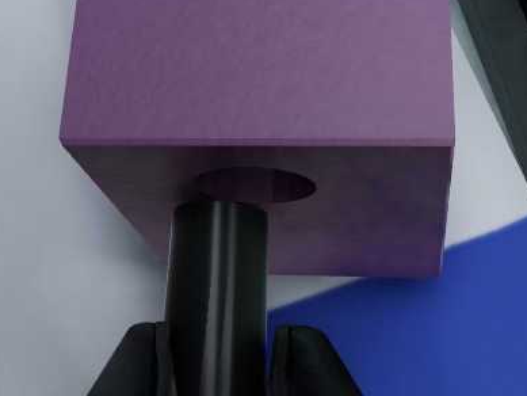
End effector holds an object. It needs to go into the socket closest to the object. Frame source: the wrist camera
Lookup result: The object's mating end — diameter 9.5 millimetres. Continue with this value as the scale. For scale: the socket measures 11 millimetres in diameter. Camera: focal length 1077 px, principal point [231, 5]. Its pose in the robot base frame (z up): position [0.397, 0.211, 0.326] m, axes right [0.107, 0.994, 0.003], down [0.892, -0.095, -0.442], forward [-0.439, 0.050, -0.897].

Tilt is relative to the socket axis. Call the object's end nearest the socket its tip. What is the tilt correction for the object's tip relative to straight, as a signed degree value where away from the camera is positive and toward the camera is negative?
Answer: +2°
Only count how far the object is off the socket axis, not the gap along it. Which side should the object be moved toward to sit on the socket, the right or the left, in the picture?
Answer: right
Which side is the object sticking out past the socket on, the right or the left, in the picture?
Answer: left
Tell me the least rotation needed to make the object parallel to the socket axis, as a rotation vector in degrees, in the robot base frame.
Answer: [0, -2, 0]
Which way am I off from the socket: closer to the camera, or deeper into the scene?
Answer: Deeper into the scene.
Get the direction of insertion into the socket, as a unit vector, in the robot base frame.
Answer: [-0.99, 0.16, 0.00]
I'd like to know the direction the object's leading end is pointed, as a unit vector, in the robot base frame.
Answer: [-0.99, 0.15, 0.03]
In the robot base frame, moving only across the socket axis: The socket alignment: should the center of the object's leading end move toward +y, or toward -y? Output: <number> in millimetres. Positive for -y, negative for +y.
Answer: -3
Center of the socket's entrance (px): [254, 186]
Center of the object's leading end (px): [220, 213]
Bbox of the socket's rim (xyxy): [192, 166, 317, 203]
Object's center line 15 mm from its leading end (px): [211, 381]
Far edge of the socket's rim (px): [253, 203]
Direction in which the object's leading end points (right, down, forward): [0.05, -0.91, 0.41]
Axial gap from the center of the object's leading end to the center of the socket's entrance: 1 mm
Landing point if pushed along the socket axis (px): [221, 201]
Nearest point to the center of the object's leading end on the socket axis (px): [254, 198]
